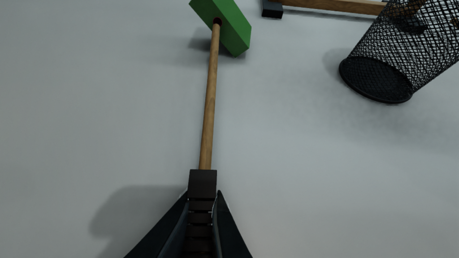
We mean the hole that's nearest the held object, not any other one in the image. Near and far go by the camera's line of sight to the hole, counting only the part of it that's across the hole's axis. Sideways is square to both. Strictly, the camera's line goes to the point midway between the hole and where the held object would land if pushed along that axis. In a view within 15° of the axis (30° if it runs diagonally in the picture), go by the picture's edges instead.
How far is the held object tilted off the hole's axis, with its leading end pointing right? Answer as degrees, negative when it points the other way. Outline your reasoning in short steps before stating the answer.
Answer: Leading end at [216, 26]
50 mm back along its center line: [213, 58]
If it were straight, that would be at [206, 53]
The difference has a component of 8.2 px right
At about 1.12 px/mm, that's 8.2 / 1.12 = 7.3 mm
Its back end leans asin(7.3 / 50) = 8° that way, so its leading end points left
Answer: -8
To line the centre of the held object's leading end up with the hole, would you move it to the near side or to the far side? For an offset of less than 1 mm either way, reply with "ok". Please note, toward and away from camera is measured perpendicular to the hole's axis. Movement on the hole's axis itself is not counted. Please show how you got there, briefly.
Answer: Leading end at [216, 26], hole at [217, 22]
Gap along the axis ≈ 3.5 mm
Pushed straight in, it lands at [216, 25]
Its miss has a component of 2.8 px to the far side
Scale that way ≈ 0.95 px/mm
Offset = 2.8 / 0.95 = 2.9 mm
Answer: near side
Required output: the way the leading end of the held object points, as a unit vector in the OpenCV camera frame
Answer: [0.01, -0.89, 0.46]
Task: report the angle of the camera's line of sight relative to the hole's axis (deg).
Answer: 26
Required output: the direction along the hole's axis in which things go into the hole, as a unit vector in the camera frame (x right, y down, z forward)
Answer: [0.13, -0.83, 0.55]
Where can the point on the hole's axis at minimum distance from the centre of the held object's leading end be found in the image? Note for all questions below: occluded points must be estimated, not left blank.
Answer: [216, 23]
